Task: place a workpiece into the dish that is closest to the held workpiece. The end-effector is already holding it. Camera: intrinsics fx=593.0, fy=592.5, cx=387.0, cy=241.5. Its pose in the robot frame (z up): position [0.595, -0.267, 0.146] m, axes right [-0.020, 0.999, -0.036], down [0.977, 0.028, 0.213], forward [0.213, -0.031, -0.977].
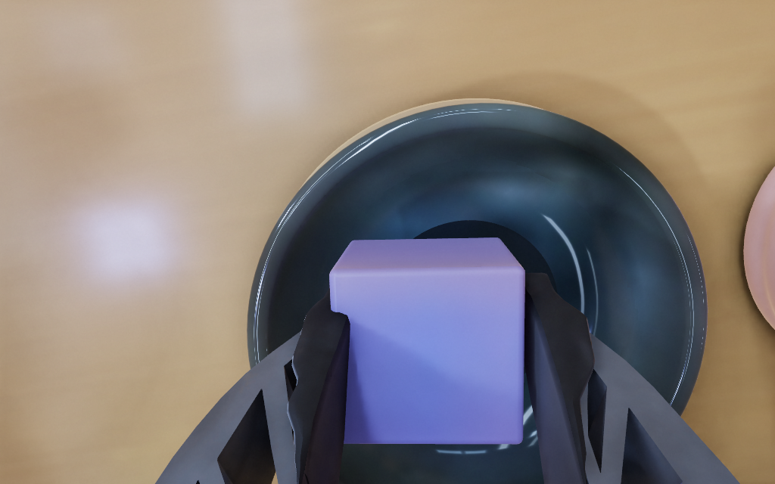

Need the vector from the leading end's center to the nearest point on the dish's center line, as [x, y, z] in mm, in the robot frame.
[7.0, 10.5, 0.0]

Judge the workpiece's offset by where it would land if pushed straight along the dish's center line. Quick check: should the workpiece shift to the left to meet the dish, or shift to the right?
It should shift to the right.

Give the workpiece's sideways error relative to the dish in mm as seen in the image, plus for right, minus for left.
-9 mm

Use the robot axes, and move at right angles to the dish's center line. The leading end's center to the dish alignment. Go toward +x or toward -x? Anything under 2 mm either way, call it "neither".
+x

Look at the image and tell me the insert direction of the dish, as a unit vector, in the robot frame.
[0.00, 0.00, -1.00]

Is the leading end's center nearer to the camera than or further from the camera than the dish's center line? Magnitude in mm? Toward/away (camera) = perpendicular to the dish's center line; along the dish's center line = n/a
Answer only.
nearer, 9 mm

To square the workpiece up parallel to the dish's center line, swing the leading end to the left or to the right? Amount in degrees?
left, 1 degree

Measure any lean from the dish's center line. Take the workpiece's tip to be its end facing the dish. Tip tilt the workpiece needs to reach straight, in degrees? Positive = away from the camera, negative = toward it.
-3°

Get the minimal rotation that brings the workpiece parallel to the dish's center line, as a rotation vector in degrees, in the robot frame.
[-1, 2, 0]

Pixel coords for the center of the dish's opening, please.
[476, 341]

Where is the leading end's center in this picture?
[426, 308]

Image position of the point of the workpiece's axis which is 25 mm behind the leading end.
[427, 352]

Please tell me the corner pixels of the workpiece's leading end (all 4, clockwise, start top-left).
[349, 239], [501, 236], [500, 376], [355, 376]

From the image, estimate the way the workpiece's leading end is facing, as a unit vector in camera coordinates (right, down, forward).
[0.06, -0.17, 0.98]

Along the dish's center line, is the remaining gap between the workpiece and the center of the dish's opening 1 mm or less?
yes

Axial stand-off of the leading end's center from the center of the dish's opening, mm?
1 mm

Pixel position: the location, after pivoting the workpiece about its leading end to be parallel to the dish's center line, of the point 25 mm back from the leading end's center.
[430, 359]

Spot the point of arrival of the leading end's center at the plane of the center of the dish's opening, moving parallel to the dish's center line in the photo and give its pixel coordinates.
[426, 307]
